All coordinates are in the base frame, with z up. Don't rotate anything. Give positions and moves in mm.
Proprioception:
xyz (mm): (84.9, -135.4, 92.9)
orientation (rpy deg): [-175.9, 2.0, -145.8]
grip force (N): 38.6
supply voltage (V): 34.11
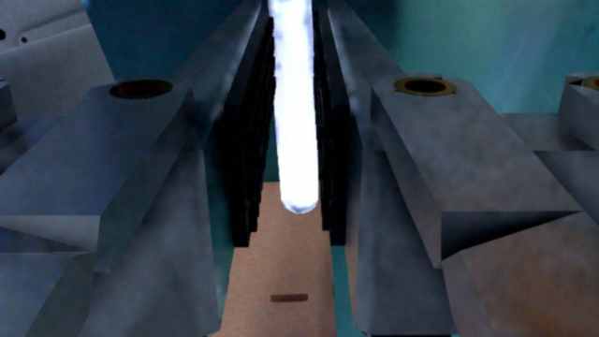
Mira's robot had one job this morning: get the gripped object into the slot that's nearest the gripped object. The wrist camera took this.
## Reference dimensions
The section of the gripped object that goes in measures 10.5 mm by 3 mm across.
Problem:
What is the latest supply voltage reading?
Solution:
34.11 V

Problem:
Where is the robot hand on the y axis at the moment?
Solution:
-135.4 mm
